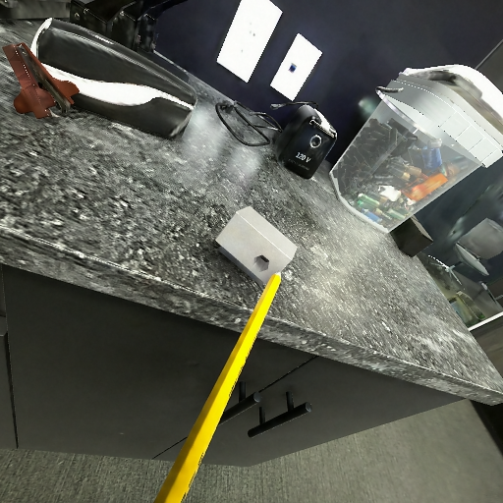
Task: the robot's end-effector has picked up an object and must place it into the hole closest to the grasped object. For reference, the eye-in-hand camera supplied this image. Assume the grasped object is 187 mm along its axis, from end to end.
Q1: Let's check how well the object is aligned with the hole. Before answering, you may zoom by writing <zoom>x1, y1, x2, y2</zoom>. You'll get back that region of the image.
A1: <zoom>240, 210, 340, 310</zoom>
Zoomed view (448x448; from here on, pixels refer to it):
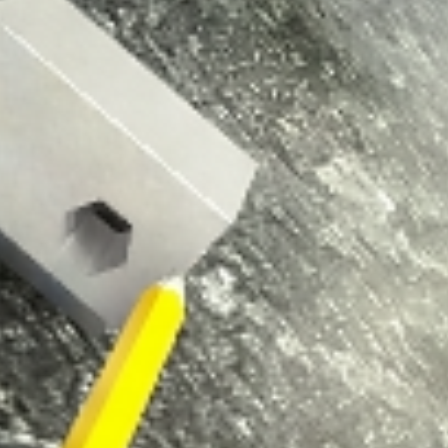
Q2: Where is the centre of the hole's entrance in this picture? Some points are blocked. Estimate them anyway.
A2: (94, 238)
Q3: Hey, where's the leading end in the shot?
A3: (178, 273)
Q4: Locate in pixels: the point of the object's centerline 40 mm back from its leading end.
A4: (109, 416)
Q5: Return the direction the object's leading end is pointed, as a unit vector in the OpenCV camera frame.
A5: [0.32, -0.41, 0.85]
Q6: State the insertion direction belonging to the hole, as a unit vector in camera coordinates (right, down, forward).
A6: [0.27, -0.28, 0.92]
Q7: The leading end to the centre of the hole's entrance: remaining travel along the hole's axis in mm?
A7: 2.0 mm
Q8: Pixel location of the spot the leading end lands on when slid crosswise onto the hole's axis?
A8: (91, 242)
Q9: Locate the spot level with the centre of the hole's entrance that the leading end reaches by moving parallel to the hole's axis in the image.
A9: (180, 269)
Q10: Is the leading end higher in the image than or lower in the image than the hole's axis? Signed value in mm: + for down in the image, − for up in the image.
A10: 4.0
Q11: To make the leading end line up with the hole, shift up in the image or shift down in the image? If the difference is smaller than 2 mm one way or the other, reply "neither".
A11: up
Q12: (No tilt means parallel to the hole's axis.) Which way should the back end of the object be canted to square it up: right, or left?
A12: It should be canted right.
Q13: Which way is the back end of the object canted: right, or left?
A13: It's canted left.
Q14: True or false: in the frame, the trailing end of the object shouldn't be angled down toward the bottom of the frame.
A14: True
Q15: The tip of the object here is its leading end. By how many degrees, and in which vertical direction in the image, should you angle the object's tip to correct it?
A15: 9° down
